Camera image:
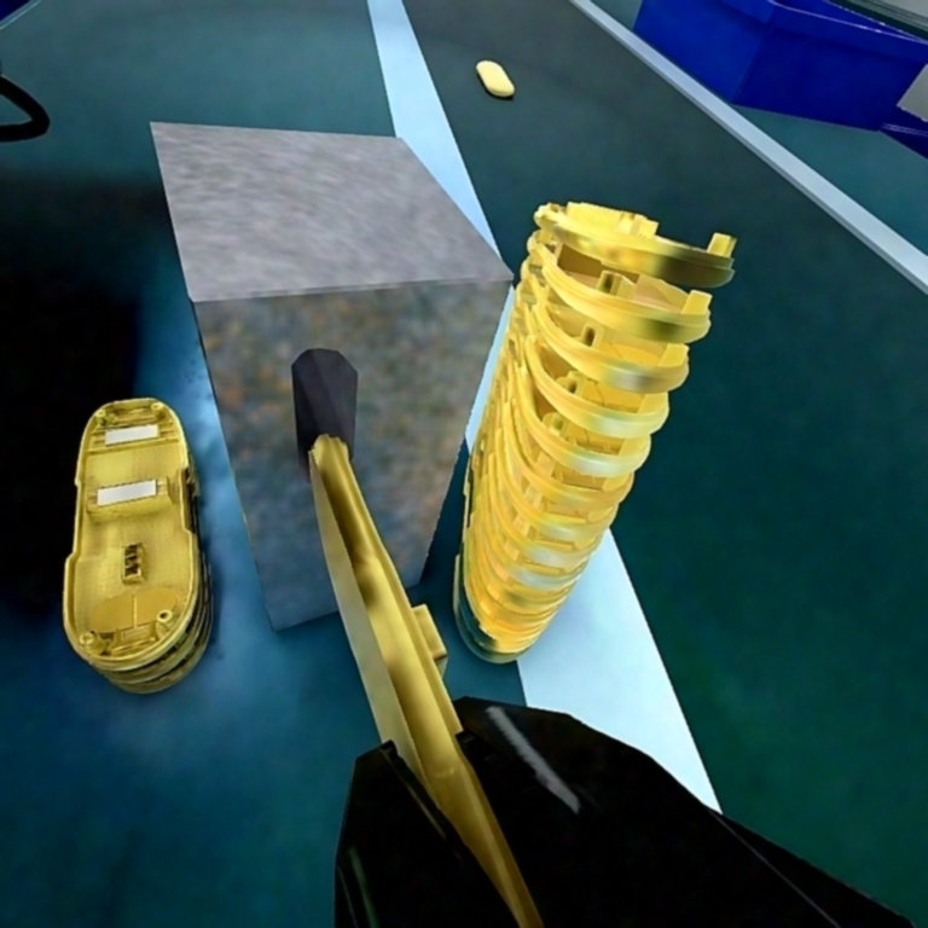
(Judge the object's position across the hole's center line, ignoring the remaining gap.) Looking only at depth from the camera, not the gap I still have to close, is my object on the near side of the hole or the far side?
It's on the far side.

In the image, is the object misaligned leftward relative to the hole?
Yes

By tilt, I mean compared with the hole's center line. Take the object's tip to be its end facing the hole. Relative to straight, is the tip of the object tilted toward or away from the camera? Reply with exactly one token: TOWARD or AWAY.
AWAY

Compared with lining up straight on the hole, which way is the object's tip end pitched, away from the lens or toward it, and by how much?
Away from the lens, 8°
